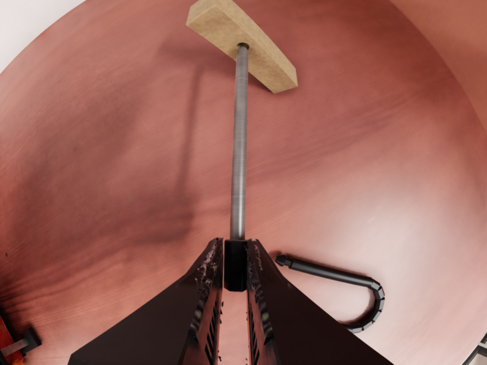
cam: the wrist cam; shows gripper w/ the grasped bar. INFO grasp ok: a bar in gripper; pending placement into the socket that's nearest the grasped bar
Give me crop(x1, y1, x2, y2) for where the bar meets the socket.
crop(200, 20, 300, 120)
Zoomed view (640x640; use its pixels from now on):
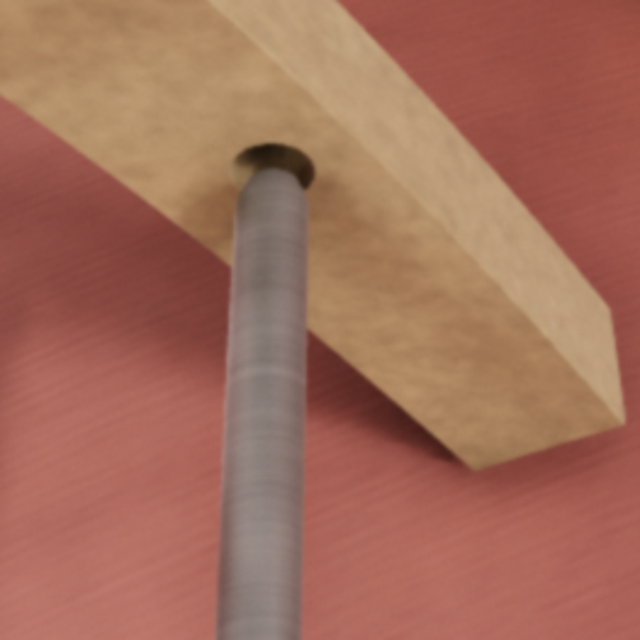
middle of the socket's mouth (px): (272, 172)
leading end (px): (272, 184)
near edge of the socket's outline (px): (272, 143)
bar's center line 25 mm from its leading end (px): (266, 381)
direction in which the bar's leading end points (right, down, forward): [0.02, -0.98, 0.18]
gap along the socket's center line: 3 mm
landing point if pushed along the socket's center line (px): (272, 161)
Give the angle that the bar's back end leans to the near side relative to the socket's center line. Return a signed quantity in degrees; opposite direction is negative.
1.0
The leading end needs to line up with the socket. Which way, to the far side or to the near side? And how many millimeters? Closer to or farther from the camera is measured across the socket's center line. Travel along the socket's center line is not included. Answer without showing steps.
2 mm to the far side
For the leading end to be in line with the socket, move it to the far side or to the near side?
far side
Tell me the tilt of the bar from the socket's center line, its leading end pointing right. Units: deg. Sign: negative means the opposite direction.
1.3
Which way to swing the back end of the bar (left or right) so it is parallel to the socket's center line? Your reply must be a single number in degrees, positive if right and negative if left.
1.3
